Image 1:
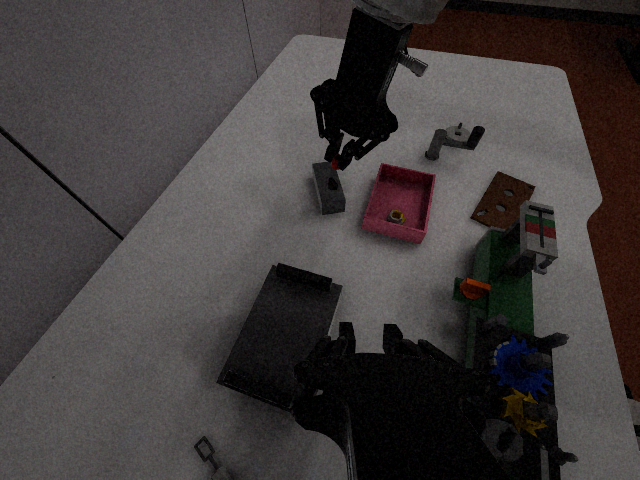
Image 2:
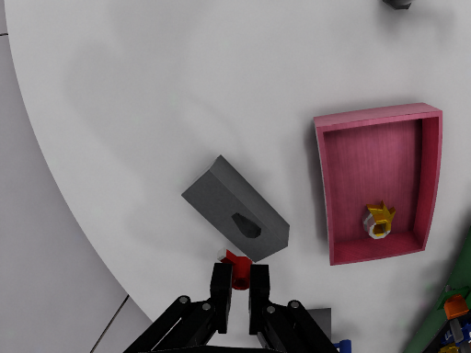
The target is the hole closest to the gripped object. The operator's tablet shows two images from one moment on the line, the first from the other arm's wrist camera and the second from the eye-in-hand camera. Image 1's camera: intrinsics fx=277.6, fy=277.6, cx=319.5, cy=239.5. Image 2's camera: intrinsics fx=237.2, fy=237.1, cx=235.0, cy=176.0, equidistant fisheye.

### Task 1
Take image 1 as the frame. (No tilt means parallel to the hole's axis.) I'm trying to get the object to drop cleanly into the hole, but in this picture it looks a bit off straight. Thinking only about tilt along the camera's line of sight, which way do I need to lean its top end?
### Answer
Away from the camera
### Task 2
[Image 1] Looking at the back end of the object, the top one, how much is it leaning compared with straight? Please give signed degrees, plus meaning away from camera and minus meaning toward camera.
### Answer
-6.0°
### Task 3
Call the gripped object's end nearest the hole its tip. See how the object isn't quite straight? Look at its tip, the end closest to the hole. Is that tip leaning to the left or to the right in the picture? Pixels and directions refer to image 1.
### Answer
Left
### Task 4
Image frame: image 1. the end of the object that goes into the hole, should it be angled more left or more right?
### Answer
right
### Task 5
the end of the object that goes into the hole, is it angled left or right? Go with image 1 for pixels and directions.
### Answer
left
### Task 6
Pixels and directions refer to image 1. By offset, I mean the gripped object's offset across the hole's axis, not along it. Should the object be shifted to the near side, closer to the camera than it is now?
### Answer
Yes
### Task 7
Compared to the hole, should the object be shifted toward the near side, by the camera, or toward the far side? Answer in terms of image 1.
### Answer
Toward the near side, 2.2 mm.
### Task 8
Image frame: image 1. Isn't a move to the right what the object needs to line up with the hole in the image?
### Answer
No
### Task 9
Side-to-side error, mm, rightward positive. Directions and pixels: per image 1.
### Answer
2.5 mm
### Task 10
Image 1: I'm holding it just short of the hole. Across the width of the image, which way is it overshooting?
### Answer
To the right.
